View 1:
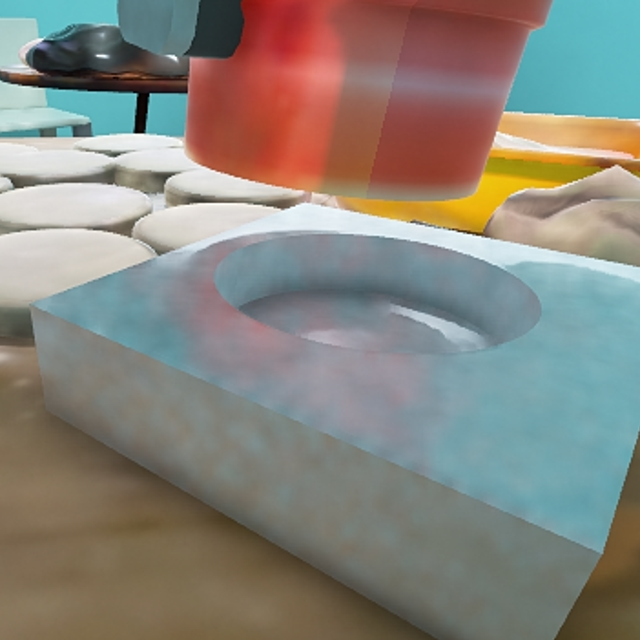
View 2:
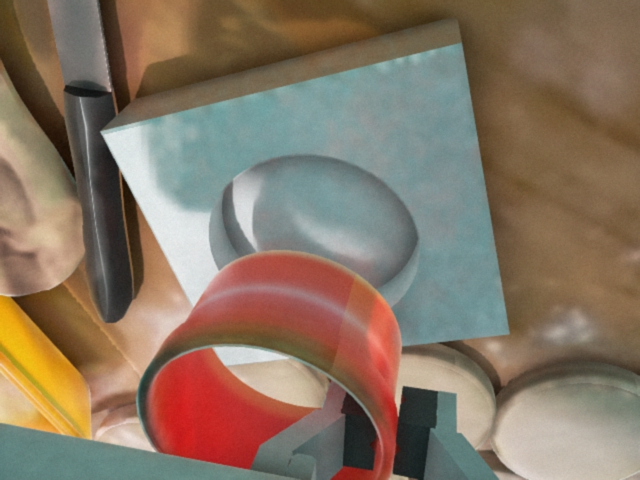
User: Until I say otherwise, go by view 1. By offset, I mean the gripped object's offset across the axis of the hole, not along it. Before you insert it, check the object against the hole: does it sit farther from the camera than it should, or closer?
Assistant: Farther
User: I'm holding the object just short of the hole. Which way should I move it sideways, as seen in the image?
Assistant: Right.
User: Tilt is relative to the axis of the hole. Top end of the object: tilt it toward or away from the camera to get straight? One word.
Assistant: toward
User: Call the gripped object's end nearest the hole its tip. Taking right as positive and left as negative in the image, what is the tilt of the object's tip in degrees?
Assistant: -4.3°
